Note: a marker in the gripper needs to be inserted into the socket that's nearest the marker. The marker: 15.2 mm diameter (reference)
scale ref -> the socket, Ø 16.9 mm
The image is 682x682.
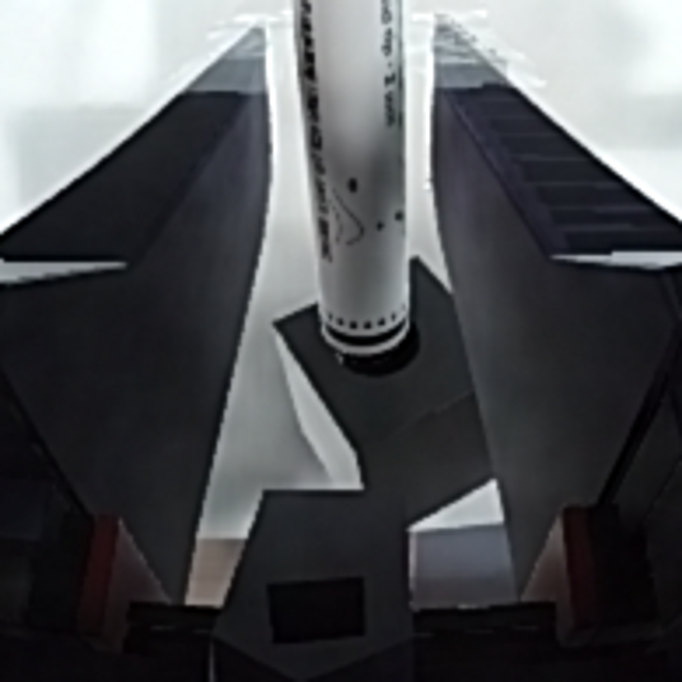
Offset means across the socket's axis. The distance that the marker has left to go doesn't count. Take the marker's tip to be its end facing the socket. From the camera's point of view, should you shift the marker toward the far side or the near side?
The far side
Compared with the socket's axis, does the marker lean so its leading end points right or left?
left
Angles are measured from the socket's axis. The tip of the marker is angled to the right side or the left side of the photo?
It is angled to the left side.
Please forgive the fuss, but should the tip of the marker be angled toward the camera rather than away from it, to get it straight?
No
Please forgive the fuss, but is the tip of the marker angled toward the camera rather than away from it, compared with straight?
Yes
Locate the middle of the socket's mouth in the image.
[377, 342]
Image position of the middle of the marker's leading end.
[365, 341]
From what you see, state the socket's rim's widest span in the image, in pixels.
85 px
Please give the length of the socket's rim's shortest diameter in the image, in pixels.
65 px
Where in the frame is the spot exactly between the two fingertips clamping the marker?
[351, 51]
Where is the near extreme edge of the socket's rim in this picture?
[382, 376]
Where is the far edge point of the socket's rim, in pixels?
[373, 311]
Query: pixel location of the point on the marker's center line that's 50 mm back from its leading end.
[352, 101]
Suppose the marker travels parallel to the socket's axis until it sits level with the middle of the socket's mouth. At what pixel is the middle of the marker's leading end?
[371, 378]
